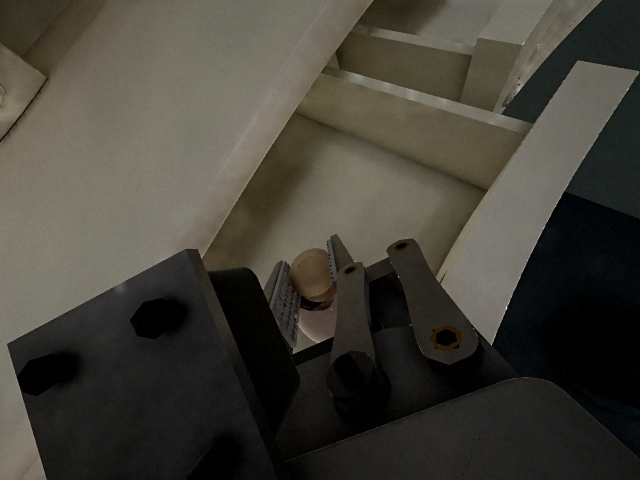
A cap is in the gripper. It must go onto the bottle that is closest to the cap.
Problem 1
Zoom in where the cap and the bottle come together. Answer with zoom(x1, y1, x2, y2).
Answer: zoom(270, 210, 390, 330)
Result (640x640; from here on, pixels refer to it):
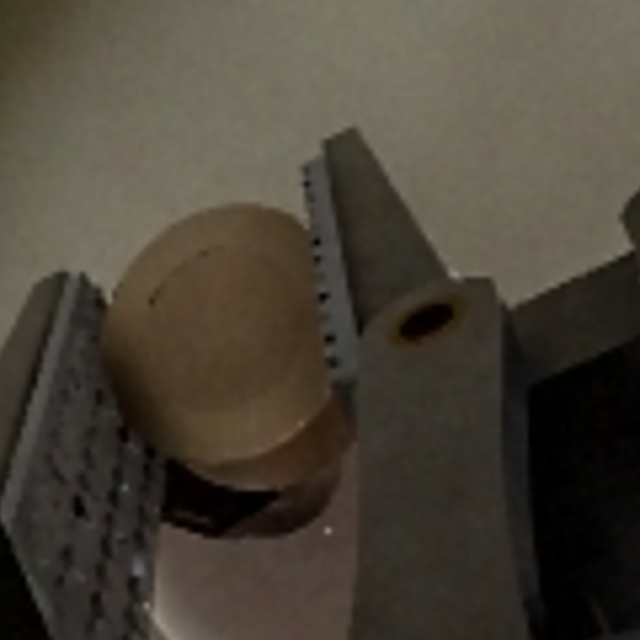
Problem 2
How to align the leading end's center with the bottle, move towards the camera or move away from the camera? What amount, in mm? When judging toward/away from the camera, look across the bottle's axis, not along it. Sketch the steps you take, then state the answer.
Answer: Leading end at (266, 364), bottle at (204, 437)
Gap along the axis ≈ 7.7 mm
Pushed straight on, it lands at (285, 374)
Its miss has a component of 53.7 px towards the camera
Scale that way ≈ 7.75 px/mm
Offset = 53.7 / 7.75 = 6.9 mm
Answer: 6.9 mm away
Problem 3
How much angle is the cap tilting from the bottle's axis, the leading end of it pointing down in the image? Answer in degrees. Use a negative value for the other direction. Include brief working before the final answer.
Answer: Leading end at (266, 364)
10 mm back along its center line: (236, 339)
If it were straight, that would be at (240, 351)
The difference has a component of 10.2 px up in the image
At about 9.21 px/mm, that's 10.2 / 9.21 = 1.1 mm
Its rear end leans asin(1.1 / 10) = 6° that way, so its leading end points down in the image
Answer: 6
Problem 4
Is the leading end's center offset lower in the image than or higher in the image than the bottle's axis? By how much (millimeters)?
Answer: 10.6 mm higher
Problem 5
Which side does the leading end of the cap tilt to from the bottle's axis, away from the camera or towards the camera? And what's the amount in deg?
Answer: 5° towards
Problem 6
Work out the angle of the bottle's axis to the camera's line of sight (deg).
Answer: 21
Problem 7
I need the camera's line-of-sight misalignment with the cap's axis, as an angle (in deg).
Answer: 26
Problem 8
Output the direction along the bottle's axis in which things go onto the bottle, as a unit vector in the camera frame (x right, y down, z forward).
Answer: [0.29, 0.29, 0.91]
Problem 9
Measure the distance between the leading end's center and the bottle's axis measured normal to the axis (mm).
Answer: 12.6
